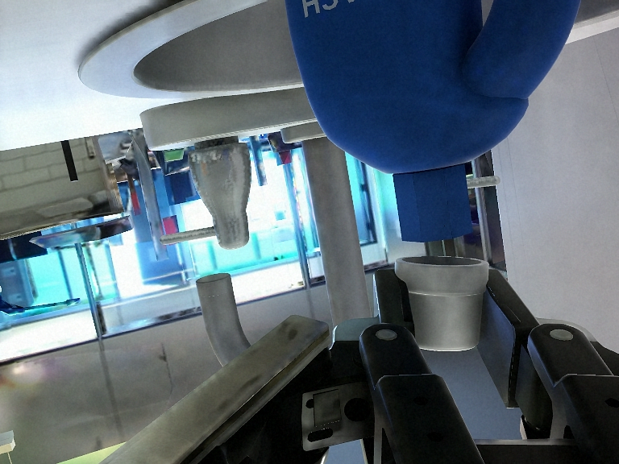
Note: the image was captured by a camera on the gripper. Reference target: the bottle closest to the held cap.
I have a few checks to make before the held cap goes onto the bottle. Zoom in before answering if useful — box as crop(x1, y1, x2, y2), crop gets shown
crop(340, 220, 510, 390)
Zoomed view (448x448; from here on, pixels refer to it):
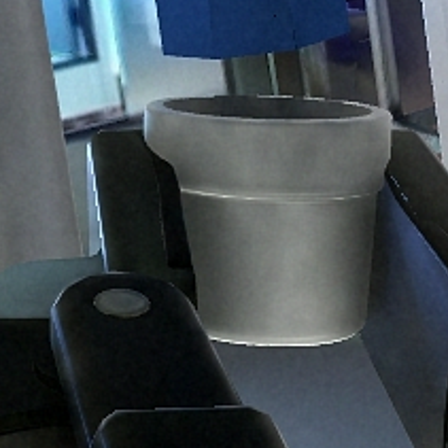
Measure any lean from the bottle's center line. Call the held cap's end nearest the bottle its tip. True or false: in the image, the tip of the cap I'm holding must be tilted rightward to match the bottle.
False
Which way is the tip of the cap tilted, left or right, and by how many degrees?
Right, 9 degrees
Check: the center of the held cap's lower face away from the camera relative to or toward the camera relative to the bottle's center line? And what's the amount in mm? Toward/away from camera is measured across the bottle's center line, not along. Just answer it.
Toward, 0.1 mm
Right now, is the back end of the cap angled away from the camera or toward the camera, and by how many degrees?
Toward the camera, 7 degrees
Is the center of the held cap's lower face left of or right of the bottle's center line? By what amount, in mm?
0.0 mm
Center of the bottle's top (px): (255, 37)
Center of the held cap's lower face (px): (266, 107)
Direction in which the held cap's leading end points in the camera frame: [0.01, -1.00, -0.06]
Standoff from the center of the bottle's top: 7.5 mm
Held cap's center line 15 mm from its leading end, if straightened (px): (285, 243)
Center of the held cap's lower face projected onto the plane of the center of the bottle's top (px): (255, 37)
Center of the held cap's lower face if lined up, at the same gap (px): (265, 107)
